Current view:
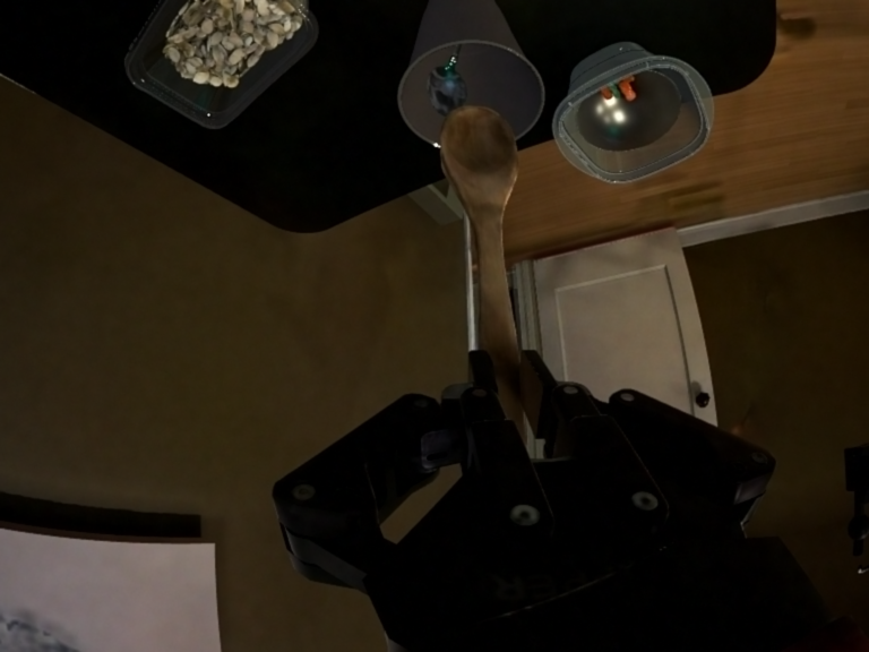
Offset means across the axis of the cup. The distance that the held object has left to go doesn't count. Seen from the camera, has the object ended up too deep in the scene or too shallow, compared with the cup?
Too deep

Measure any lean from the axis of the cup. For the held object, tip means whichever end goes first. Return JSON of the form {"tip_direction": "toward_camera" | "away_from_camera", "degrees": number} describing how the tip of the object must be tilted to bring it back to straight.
{"tip_direction": "toward_camera", "degrees": 2}

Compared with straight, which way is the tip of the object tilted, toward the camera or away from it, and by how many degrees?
Away from the camera, 2°

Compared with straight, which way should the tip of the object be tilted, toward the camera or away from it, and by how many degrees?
Toward the camera, 2°
